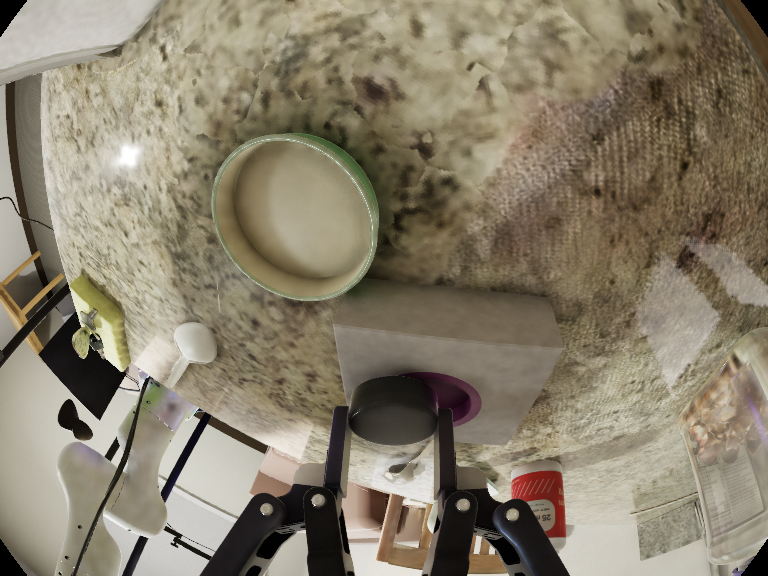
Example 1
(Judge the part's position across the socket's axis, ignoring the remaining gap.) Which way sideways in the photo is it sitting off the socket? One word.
left

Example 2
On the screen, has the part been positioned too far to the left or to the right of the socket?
It has been positioned too far to the left.

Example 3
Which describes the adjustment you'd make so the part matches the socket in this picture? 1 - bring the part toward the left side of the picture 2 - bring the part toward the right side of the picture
2

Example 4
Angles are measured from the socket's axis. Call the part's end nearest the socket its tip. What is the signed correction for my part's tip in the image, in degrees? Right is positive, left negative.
8°

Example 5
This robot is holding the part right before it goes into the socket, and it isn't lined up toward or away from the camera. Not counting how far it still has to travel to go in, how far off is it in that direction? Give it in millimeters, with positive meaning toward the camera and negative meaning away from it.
+5.6 mm

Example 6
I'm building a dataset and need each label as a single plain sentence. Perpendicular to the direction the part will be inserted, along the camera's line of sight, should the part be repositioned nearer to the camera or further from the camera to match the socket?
It should be repositioned further from the camera.

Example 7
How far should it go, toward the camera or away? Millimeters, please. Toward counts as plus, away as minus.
-5.6 mm
